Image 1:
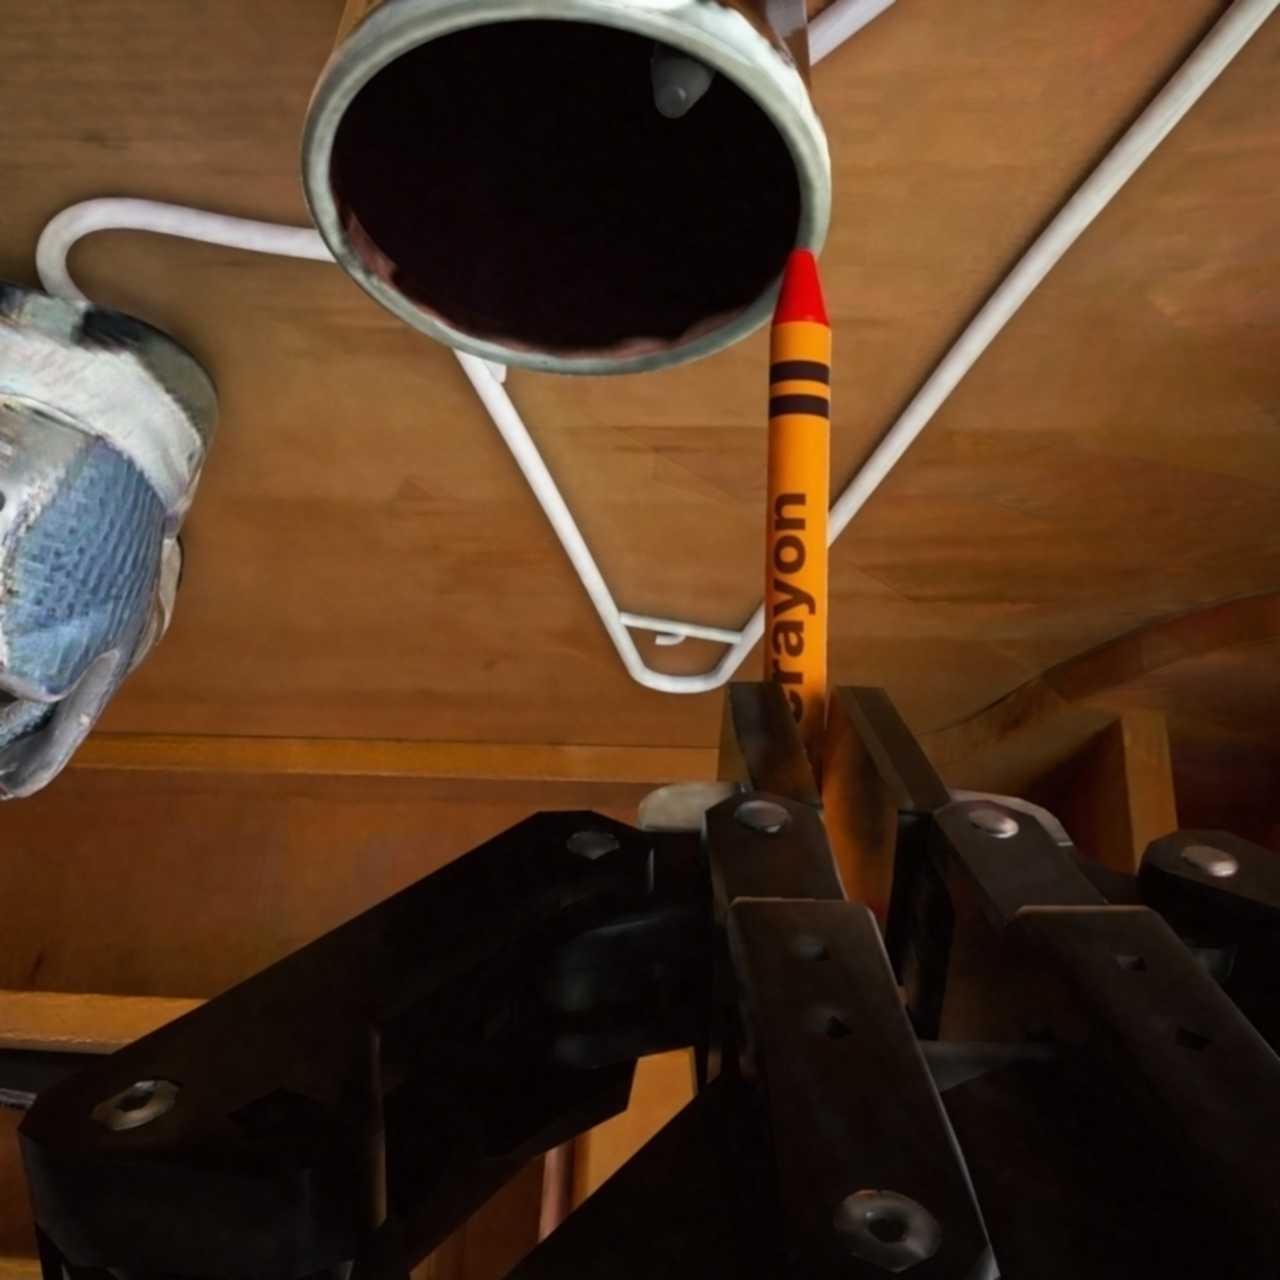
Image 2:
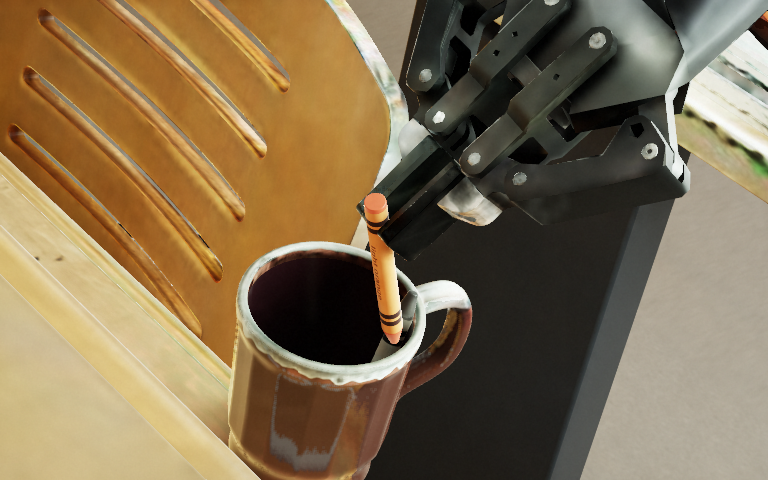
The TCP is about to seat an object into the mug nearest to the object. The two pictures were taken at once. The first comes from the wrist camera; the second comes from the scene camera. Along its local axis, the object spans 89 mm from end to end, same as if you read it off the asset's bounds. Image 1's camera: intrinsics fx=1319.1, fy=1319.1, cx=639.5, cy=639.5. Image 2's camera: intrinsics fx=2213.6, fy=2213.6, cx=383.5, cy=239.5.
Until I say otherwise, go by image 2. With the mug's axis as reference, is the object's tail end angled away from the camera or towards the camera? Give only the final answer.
Towards
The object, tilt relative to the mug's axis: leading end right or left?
Right
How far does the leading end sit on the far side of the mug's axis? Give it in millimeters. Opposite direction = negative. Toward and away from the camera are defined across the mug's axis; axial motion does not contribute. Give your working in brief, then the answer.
Image 2: leading end at (394, 341), mug at (332, 303)
Image 1: leading end at (801, 251), mug at (564, 222)
Let g be the gap along the axis, d the offset away from image 2's camera, and s the offset to the right in image 2
s ≈ 26.5 mm
In image 2 it looks -9.2 mm out along the axis: 0.74 g + 0.67 d - 0.01 s = -9.2
In image 1 it looks -0.2 mm out along the axis: 0.74 g - 0.43 d - 0.52 s = -0.2
Solving: g = 6.5 mm, d = -20.5 mm
=> -20.5
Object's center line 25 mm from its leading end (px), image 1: (798, 431)
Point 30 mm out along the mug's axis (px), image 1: (546, 398)
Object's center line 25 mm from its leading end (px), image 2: (389, 304)
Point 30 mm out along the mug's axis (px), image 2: (344, 246)
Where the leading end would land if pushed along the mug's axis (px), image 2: (391, 353)
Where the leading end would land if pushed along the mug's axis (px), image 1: (801, 215)
